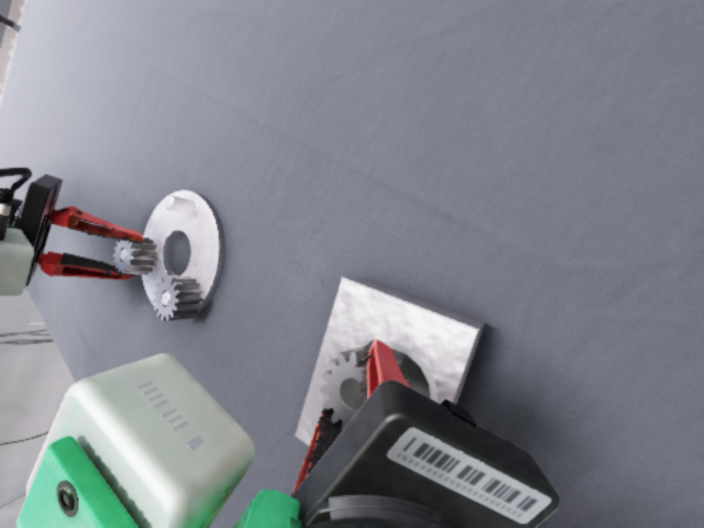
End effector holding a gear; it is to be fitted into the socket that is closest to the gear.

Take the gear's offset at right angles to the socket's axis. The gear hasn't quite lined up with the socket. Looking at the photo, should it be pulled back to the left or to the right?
It should be pulled back to the right.
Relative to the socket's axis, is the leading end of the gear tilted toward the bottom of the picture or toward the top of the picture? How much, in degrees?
1.9° down
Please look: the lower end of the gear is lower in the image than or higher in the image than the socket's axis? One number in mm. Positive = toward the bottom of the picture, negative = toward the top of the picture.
-5
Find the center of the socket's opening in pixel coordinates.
[388, 390]
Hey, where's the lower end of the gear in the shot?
[376, 382]
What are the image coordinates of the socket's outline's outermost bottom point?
[389, 433]
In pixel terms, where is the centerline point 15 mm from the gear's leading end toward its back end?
[362, 388]
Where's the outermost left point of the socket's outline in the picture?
[351, 383]
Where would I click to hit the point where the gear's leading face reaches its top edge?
[376, 344]
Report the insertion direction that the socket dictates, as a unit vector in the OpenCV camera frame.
[0.47, 0.05, 0.88]
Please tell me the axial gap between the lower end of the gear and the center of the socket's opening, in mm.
3
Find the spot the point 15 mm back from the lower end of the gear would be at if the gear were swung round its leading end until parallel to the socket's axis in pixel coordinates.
[365, 390]
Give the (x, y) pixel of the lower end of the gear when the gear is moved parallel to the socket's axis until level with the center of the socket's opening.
[378, 380]
